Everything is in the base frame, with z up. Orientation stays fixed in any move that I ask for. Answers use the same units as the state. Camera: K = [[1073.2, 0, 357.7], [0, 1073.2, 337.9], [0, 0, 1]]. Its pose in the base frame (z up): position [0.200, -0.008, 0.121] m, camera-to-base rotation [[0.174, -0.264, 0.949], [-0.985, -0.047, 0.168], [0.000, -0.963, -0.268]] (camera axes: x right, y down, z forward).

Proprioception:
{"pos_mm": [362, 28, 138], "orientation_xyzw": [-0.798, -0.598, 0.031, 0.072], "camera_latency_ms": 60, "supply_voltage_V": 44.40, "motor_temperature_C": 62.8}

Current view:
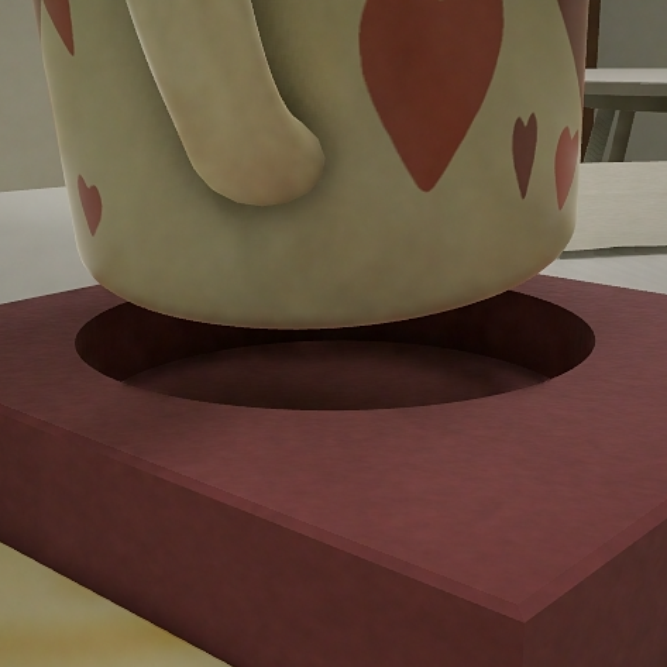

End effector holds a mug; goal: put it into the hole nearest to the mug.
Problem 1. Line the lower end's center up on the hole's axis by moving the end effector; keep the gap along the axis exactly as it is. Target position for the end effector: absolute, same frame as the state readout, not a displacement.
[353, 25, 138]
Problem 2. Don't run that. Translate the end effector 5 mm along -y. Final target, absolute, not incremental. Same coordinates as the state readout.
[362, 23, 138]
